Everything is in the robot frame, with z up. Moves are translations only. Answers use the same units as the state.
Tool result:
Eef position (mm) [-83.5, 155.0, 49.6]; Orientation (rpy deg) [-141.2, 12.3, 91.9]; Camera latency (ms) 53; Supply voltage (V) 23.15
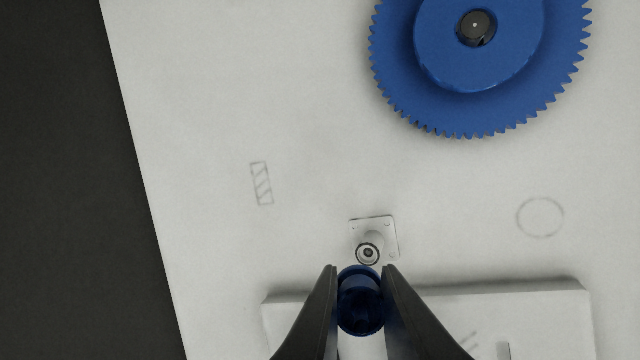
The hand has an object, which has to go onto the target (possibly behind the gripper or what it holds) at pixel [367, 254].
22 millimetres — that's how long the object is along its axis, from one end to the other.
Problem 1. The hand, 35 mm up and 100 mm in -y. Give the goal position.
[-83.5, 55.0, 84.6]
